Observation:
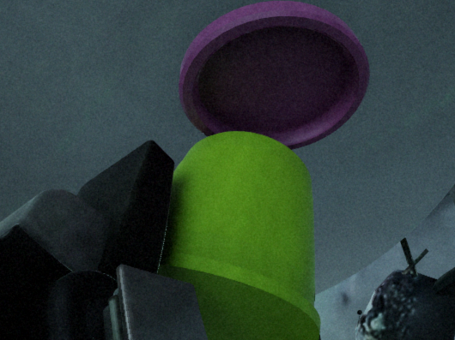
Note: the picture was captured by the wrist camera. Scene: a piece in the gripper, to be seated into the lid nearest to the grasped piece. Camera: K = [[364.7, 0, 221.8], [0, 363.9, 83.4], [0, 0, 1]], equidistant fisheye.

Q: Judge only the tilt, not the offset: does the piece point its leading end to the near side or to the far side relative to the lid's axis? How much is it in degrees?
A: 16° to the far side

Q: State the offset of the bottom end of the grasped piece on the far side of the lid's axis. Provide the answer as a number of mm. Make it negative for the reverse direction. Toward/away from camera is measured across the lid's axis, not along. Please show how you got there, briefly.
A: Leading end at (247, 179), lid at (279, 95)
Gap along the axis ≈ 8.0 mm
Pushed straight in, it lands at (244, 158)
Its miss has a component of 54.4 px to the far side
Scale that way ≈ 2.34 px/mm
Offset = 54.4 / 2.34 = 23.2 mm
=> 23.2

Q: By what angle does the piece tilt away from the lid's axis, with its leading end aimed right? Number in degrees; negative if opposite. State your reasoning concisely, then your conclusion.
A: Leading end at (247, 179)
30 mm back along its center line: (227, 266)
If it were straight, that would be at (261, 278)
The difference has a component of 28.5 px left
At about 4.22 px/mm, that's 28.5 / 4.22 = 6.8 mm
Its tail end leans asin(6.8 / 30) = 13° that way, so its leading end points right
=> 13

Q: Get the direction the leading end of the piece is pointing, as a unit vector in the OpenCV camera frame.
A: [0.20, -0.47, 0.86]

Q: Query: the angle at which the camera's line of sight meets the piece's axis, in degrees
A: 44

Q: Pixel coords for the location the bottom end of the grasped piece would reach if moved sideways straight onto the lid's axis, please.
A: (285, 118)
